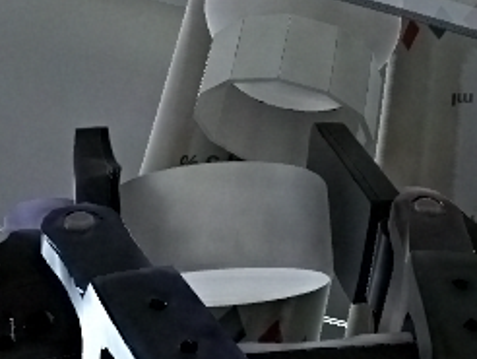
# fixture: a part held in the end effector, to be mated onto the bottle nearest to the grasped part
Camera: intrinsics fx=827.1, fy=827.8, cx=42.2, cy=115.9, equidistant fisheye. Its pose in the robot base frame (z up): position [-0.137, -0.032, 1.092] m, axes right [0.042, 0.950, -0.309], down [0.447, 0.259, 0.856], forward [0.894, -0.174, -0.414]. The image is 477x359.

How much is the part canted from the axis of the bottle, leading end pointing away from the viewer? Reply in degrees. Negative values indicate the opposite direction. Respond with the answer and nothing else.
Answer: -6

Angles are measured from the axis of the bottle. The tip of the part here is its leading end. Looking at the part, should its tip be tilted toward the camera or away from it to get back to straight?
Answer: away

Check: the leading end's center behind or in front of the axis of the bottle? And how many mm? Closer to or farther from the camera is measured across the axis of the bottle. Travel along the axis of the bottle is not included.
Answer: 0 mm

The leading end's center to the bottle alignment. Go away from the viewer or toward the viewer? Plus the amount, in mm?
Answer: 0 mm

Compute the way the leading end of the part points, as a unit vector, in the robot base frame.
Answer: [-0.08, -0.31, -0.95]

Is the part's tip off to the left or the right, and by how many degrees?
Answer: The left, 17°

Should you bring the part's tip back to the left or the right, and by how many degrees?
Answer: The right, 17°

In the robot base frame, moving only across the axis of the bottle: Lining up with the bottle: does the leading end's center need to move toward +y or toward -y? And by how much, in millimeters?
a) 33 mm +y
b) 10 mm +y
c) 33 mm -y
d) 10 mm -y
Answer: b

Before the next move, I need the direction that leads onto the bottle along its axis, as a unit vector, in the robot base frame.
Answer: [0.00, 0.00, -1.00]

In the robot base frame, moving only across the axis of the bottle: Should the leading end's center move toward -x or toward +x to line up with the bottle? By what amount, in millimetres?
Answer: 1 mm -x

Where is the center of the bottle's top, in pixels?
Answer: (281, 129)

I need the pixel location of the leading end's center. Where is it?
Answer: (215, 197)

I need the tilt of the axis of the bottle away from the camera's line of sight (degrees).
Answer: 62

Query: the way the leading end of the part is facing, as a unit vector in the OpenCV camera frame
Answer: [0.00, -0.93, 0.37]

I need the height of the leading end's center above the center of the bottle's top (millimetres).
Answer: 18

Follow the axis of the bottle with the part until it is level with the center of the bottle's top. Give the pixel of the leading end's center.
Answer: (234, 119)
